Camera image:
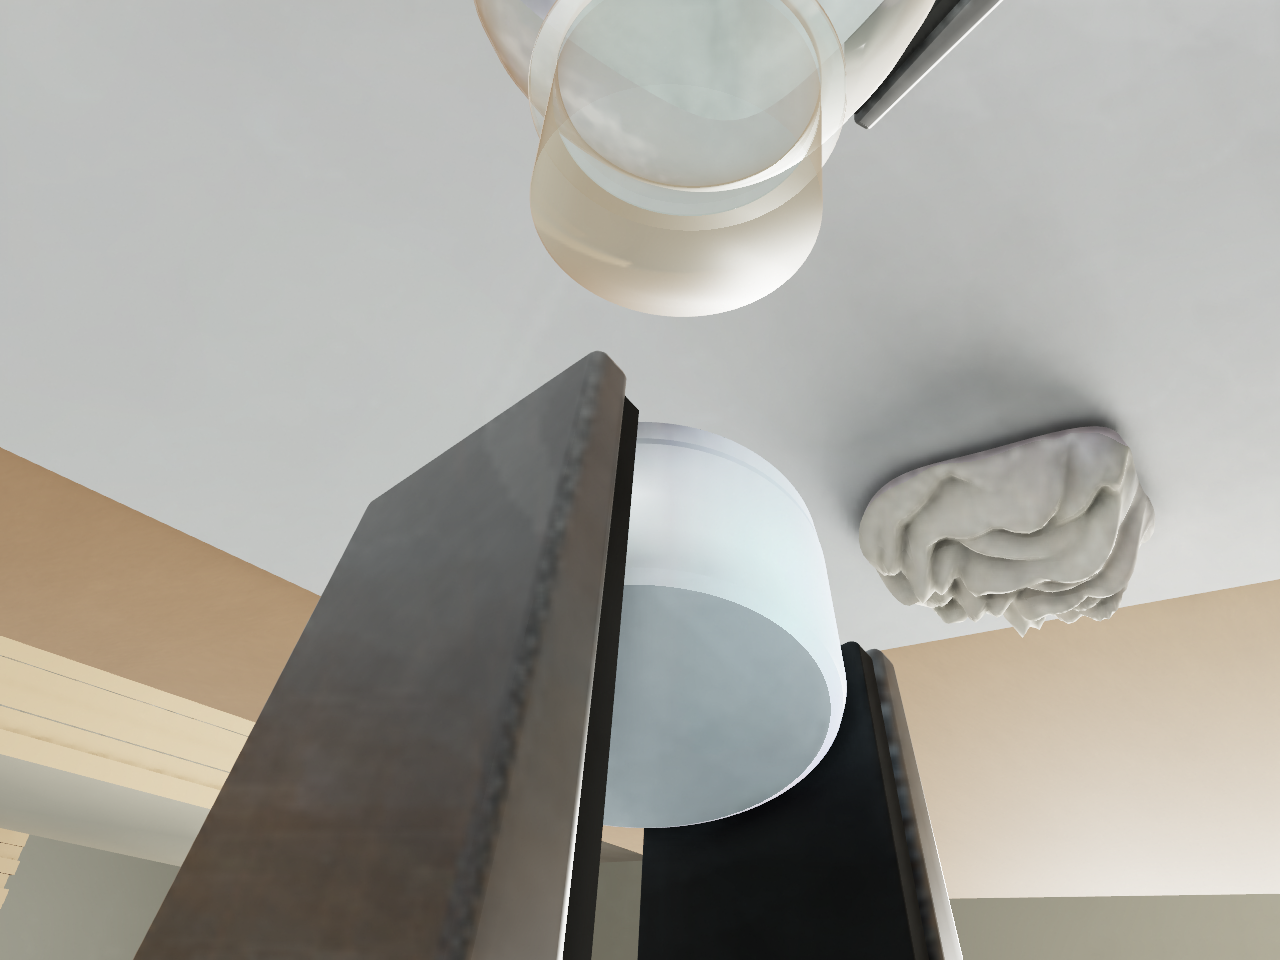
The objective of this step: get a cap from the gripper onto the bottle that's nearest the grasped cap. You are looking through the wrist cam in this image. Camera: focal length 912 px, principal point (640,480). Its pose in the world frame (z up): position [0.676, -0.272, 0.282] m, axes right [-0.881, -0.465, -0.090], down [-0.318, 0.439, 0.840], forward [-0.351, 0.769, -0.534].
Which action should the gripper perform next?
Tilt the cap's back end 3 deg left and 20 deg away from the camera, pivoting on its leading end. Move the cap 17.0 mm toward the camera. Then slide it straight on.

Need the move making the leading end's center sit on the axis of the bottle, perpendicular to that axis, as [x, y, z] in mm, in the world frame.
[7.6, -15.2, 0.0]

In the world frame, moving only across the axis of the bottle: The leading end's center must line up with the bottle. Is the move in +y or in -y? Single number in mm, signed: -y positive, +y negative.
15.2

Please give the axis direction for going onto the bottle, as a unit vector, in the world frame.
[0.00, 0.00, -1.00]

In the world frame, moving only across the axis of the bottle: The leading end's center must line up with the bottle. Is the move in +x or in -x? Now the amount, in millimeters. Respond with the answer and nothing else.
+x, 7.6 mm

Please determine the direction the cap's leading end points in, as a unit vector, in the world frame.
[-0.10, 0.33, -0.94]

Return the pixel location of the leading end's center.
(643,565)

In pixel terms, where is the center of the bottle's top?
(674,216)

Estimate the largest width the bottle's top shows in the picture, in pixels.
294 px

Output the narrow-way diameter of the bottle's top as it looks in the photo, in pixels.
230 px

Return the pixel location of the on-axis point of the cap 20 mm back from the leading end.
(639,717)

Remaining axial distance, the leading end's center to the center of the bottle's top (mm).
35.5 mm

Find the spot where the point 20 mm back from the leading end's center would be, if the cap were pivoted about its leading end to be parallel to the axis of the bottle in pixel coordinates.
(625,751)

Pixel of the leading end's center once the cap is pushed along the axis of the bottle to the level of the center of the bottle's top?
(667,319)
